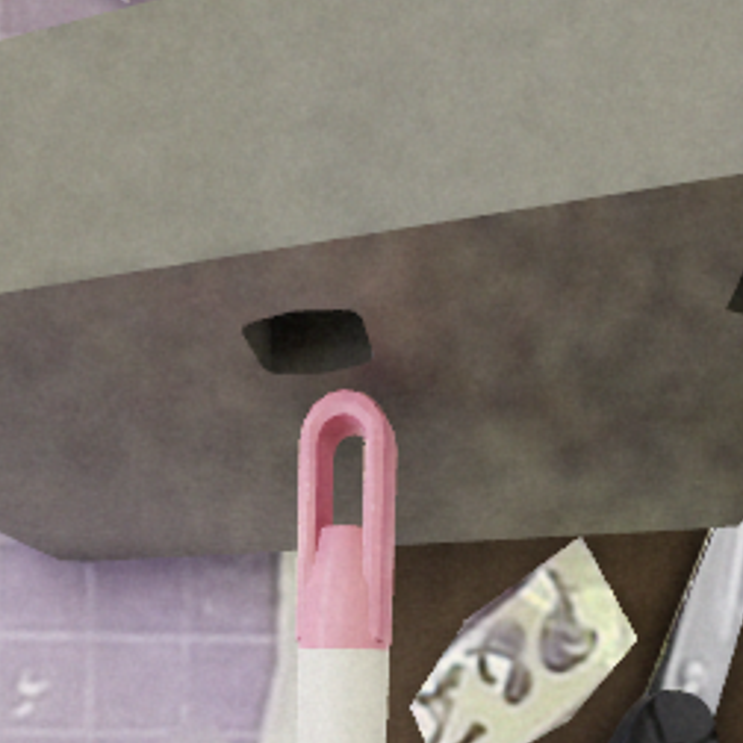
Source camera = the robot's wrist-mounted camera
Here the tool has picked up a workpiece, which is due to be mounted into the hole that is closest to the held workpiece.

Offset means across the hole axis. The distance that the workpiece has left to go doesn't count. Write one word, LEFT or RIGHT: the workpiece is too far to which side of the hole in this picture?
RIGHT

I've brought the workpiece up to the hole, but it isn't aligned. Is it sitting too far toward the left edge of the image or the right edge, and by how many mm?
The right edge, 5.4 mm

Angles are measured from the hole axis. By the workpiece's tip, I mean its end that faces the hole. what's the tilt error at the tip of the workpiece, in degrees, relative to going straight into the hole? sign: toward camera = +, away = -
+8.1°

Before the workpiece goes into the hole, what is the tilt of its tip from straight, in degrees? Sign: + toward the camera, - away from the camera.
+8.1°

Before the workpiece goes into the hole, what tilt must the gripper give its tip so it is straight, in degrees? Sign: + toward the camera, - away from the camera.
-8.1°

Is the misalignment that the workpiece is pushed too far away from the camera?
Yes

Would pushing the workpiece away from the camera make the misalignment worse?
Yes
